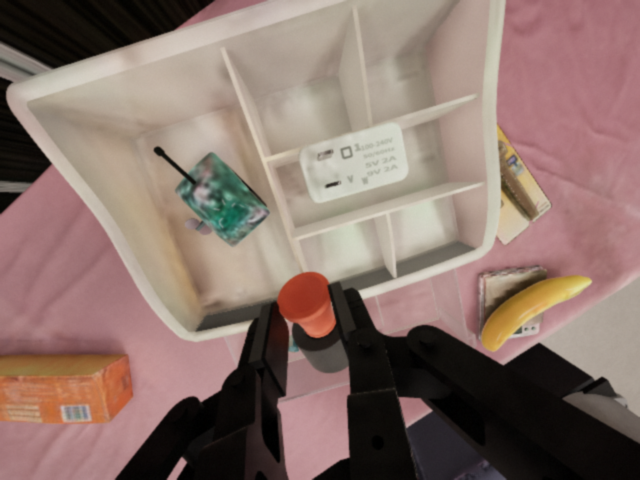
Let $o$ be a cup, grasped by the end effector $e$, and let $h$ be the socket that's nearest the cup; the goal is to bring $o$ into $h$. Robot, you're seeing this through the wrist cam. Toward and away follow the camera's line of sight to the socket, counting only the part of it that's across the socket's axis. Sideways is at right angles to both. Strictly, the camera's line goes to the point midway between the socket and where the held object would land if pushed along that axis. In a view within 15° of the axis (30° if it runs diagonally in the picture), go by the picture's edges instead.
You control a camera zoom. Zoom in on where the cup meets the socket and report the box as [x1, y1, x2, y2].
[270, 250, 430, 410]
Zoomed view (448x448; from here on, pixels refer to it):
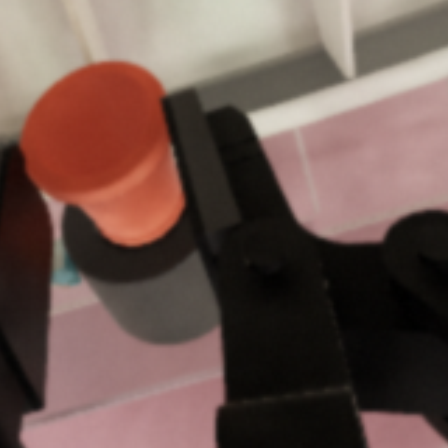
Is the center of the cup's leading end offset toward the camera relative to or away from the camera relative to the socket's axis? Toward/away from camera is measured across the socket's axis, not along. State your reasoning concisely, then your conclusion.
Leading end at [139, 199], socket at [140, 199]
Gap along the axis ≈ 19.6 mm
Pushed straight in, it lands at [168, 249]
Its miss has a component of 56.6 px toward the camera
Scale that way ≈ 3.34 px/mm
Offset = 56.6 / 3.34 = 16.9 mm
Final answer: Toward
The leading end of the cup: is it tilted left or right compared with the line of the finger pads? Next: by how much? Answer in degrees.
Right, 3°
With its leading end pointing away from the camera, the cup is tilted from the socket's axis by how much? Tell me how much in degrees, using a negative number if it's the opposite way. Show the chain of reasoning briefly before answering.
Leading end at [139, 199]
20 mm back along its center line: [108, 148]
If it were straight, that would be at [106, 139]
The difference has a component of 8.3 px toward the camera
At about 3.49 px/mm, that's 8.3 / 3.49 = 2.4 mm
Its rear end leans asin(2.4 / 20) = 7° that way, so its leading end points away from the camera
Final answer: 7
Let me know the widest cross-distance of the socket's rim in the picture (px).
108 px
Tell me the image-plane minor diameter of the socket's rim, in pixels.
83 px
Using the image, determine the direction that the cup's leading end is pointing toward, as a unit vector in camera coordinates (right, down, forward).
[0.31, 0.72, 0.62]
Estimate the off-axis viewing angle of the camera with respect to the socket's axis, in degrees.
41°
